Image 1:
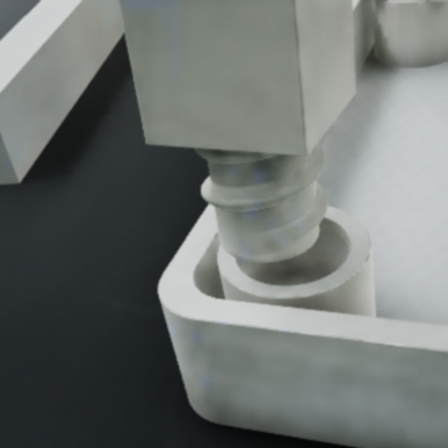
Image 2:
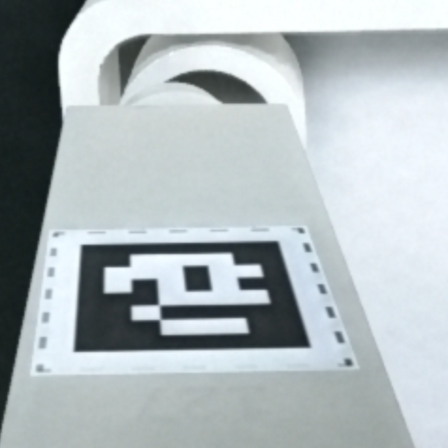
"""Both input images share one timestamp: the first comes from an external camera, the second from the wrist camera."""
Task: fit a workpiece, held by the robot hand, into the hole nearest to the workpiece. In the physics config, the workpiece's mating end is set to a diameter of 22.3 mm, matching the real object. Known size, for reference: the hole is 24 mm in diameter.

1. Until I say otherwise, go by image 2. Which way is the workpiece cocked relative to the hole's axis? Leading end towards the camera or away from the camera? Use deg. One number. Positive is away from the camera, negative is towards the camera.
2
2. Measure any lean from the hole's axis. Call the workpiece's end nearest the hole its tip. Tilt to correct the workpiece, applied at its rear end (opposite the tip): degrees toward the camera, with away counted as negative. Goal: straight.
-2°
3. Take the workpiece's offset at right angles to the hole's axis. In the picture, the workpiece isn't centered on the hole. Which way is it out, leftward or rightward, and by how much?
Leftward, 5.7 mm
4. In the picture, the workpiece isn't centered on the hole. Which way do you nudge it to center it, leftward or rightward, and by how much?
Rightward, 5.7 mm
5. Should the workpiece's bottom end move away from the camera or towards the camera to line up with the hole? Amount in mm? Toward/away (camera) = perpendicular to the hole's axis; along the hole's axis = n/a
1.4 mm away
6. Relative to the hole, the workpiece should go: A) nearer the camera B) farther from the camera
B
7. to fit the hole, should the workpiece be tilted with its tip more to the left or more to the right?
right
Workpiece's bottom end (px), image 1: (269, 238)
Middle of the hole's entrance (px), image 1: (292, 247)
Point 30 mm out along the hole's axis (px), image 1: (274, 120)
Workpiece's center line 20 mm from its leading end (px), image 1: (259, 146)
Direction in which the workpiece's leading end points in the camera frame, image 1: [0.08, 0.86, 0.51]
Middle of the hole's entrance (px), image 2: (206, 139)
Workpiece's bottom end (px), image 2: (171, 139)
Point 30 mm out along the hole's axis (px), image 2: (194, 216)
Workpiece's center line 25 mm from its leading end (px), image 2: (175, 202)
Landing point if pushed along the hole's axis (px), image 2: (174, 125)
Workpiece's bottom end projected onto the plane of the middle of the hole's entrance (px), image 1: (273, 262)
